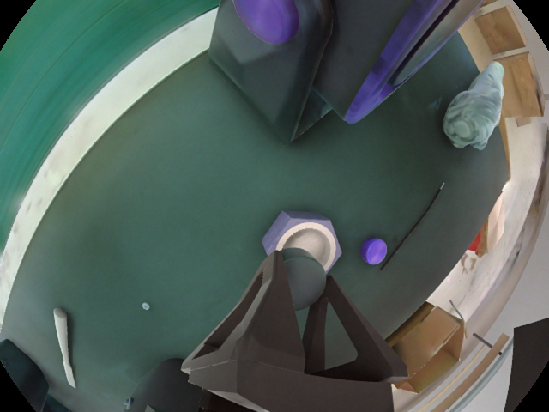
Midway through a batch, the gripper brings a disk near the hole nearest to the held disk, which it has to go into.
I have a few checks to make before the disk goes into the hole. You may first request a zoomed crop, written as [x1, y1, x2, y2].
[210, 200, 390, 380]
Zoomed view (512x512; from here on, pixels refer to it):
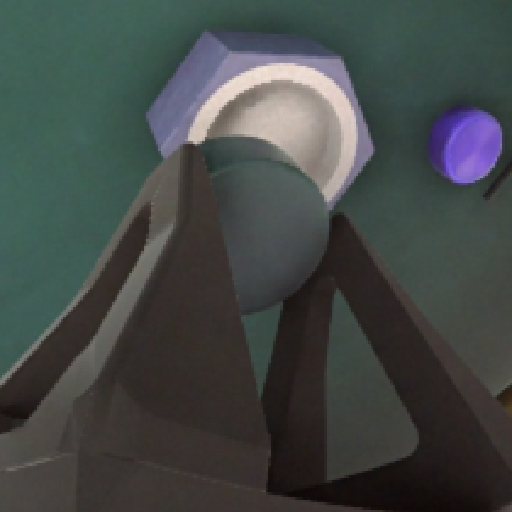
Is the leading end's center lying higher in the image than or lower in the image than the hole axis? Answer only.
lower
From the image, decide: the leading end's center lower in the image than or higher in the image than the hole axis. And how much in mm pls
4.6 mm lower
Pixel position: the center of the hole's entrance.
(274, 152)
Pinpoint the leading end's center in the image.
(227, 212)
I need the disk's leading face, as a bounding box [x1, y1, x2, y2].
[143, 134, 305, 281]
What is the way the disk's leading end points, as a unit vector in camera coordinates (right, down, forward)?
[-0.20, -0.16, 0.97]
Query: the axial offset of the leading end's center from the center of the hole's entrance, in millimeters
21.5
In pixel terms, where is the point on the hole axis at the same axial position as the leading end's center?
(304, 186)
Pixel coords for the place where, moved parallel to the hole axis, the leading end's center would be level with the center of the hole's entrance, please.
(206, 174)
